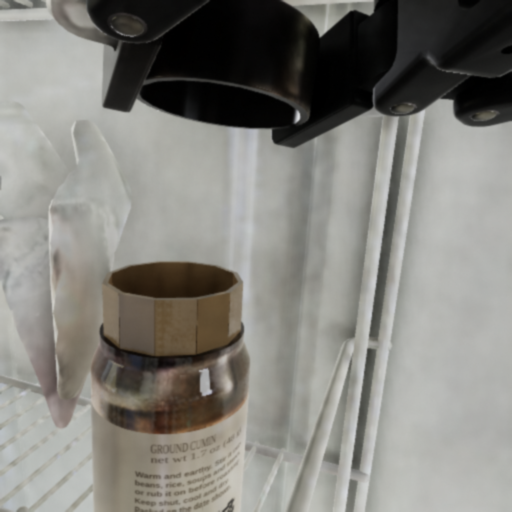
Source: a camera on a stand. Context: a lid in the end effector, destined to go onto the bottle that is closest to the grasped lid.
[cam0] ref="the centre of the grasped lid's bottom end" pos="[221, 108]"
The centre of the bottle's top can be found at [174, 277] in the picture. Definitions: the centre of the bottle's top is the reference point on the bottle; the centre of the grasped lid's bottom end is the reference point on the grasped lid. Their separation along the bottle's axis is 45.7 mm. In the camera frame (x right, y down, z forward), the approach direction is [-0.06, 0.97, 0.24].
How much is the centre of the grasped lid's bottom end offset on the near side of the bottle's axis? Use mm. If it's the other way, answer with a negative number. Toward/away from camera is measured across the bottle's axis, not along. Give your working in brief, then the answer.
Bottom at [221, 108], bottle at [174, 277]
Gap along the axis ≈ 45.7 mm
Pushed straight on, it lands at [214, 281]
Its miss has a component of 4.2 px to the near side
Scale that way ≈ 1.06 px/mm
Offset = 4.2 / 1.06 = 4.0 mm
Answer: +4.0

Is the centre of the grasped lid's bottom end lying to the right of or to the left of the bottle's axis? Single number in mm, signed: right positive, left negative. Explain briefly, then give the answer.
Bottom at [221, 108], bottle at [174, 277]
Gap along the axis ≈ 45.7 mm
Pushed straight on, it lands at [214, 281]
Its miss has a component of 39.7 px right
Scale that way ≈ 3.61 px/mm
Offset = 39.7 / 3.61 = 11.0 mm
Answer: +11.0

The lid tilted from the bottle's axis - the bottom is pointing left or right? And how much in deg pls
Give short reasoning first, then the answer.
Bottom at [221, 108]
10 mm back along its center line: [225, 67]
If it were straight, that would be at [222, 65]
The difference has a component of 3.5 px right
At about 4.06 px/mm, that's 3.5 / 4.06 = 0.9 mm
Its back end leans asin(0.9 / 10) = 5° that way, so its bottom points left
Answer: left, 5°

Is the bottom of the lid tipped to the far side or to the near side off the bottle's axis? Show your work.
Bottom at [221, 108]
10 mm back along its center line: [225, 67]
If it were straight, that would be at [222, 65]
The difference has a component of 1.1 px to the far side
At about 0.83 px/mm, that's 1.1 / 0.83 = 1.3 mm
Its back end leans asin(1.3 / 10) = 7° that way, so its bottom points to the near side
Answer: near side
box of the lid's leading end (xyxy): [130, 77, 309, 129]
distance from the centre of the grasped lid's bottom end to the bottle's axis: 11.7 mm
